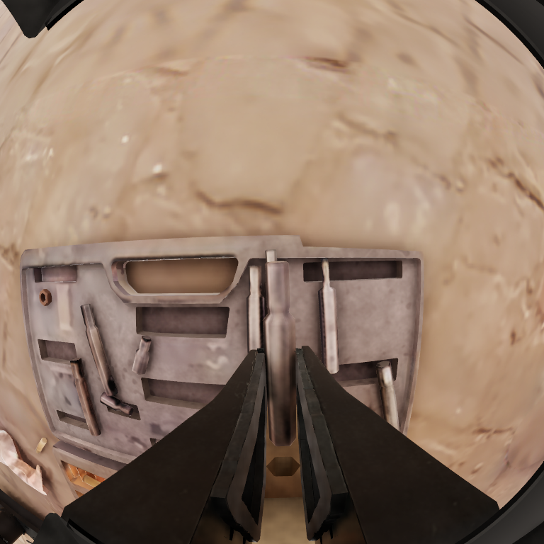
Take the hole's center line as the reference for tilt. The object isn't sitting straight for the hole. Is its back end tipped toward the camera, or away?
Toward

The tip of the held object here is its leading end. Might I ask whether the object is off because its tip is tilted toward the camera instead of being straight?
No
